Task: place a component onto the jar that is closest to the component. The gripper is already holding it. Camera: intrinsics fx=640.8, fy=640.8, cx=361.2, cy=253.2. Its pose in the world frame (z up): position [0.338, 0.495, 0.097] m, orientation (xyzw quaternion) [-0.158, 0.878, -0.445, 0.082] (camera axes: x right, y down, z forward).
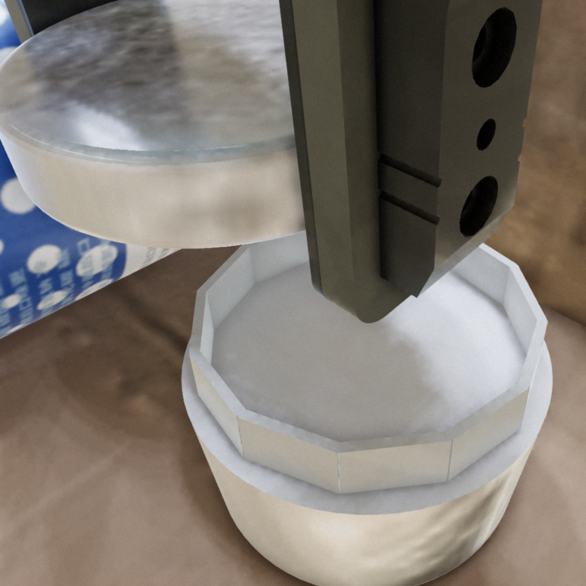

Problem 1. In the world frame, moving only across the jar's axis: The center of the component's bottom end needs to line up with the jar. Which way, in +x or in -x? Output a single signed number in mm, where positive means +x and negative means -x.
-22
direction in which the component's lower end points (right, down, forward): [0.04, 0.77, 0.64]

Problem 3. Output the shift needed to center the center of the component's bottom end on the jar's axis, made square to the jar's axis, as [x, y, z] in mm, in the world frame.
[-21.8, 6.2, 0.0]
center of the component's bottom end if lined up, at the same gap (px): (367,171)
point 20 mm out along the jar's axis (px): (367,183)

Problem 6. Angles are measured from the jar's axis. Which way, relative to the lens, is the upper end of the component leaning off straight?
Toward the lens

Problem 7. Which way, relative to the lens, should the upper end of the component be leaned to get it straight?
Away from the lens
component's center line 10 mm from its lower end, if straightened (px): (227,54)
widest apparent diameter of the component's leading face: 422 px
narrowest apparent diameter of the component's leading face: 201 px
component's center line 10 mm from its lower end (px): (223,56)
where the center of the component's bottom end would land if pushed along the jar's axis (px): (252,250)

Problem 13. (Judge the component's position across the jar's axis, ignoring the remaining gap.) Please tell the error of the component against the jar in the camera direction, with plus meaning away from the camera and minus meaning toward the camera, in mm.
+15 mm

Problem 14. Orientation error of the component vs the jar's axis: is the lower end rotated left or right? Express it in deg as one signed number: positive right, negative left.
2
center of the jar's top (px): (367,305)
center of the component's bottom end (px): (236,125)
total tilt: 4°
